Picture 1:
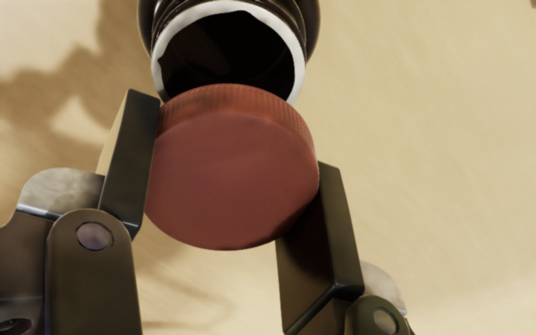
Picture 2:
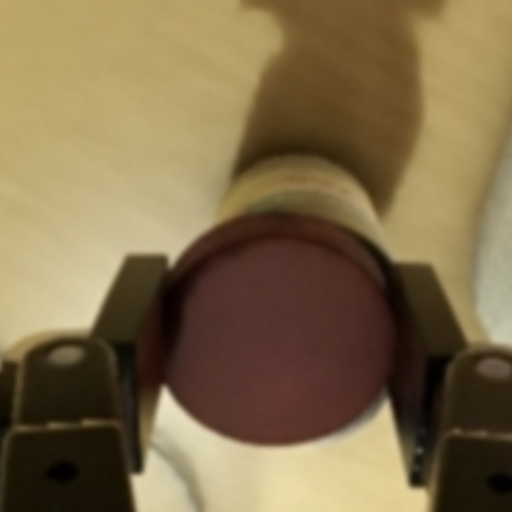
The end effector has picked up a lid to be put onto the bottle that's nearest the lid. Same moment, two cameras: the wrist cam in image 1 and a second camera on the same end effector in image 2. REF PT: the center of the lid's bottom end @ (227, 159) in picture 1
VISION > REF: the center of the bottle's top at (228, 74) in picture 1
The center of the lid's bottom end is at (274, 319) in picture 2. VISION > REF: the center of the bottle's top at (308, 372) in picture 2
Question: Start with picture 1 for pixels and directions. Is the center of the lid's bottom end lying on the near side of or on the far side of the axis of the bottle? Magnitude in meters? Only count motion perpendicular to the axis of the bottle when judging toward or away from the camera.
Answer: 0.0172 m to the far side

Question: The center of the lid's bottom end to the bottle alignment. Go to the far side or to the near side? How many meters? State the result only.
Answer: 0.0172 m to the near side

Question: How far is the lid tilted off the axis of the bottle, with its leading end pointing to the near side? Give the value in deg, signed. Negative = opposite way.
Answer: -3.4

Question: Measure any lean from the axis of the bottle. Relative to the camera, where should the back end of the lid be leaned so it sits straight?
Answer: Away from the camera

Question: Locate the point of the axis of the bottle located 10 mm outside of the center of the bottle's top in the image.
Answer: (227, 99)

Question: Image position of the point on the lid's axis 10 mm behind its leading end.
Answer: (228, 187)

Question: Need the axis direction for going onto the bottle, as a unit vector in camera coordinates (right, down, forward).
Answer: [-0.04, -0.67, 0.74]

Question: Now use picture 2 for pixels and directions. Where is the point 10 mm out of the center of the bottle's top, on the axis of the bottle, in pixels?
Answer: (311, 398)

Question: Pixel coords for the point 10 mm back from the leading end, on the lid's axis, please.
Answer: (275, 348)

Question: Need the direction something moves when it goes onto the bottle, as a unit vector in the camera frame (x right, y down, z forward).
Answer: [-0.02, -0.35, 0.94]

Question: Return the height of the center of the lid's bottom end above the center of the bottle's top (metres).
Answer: 0.0097

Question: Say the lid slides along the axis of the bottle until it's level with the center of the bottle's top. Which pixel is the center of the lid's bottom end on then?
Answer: (274, 298)

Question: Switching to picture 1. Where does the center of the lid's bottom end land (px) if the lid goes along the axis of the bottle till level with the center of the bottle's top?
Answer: (228, 133)

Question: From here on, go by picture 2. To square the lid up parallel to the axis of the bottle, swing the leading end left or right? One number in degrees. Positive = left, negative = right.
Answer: 0.3

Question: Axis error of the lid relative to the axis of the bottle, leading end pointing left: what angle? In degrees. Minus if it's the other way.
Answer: -0.3

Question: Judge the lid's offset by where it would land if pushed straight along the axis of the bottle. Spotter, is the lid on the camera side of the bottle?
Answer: Yes

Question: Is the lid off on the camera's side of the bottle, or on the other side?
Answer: the camera's side
